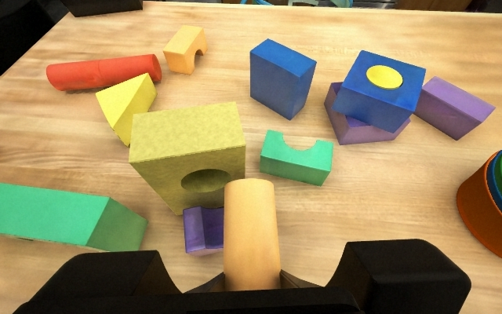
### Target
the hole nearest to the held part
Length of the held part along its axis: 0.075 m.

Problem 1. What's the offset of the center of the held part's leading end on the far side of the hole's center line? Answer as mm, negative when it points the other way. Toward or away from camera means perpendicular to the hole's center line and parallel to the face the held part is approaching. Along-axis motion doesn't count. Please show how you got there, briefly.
Leading end at x=248, y=185, hole at x=206, y=181
Gap along the axis ≈ 14.3 mm
Pushed straight in, it lands at x=245, y=170
Its miss has a component of 4.7 px nearer to the camera
Scale that way ≈ 0.55 px/mm
Offset = 4.7 / 0.55 = 8.5 mm
Answer: -8.5
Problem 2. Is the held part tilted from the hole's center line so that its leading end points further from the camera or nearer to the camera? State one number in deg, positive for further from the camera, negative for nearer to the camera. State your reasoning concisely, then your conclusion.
If it were straight, the held part would be seen about 67° from end-on
It's seen about 74° from end-on
Its back end leans 74 - 67 = 7° further from the camera, so its leading end points nearer to the camera
Answer: -7
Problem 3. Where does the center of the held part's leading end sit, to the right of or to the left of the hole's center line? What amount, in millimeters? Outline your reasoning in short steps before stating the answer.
Leading end at x=248, y=185, hole at x=206, y=181
Gap along the axis ≈ 14.3 mm
Pushed straight in, it lands at x=245, y=170
Its miss has a component of 40.3 px to the right
Scale that way ≈ 1.22 px/mm
Offset = 40.3 / 1.22 = 33.0 mm
Answer: right, 33.0 mm
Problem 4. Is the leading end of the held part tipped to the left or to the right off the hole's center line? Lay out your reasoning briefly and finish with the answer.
Leading end at x=248, y=185
50 mm back along its center line: x=250, y=256
If it were straight, that would be at x=264, y=253
The difference has a component of 12.9 px to the left
At about 1.47 px/mm, that's 12.9 / 1.47 = 8.8 mm
Its back end leans asin(8.8 / 50) = 10° that way, so its leading end points to the right
Answer: right
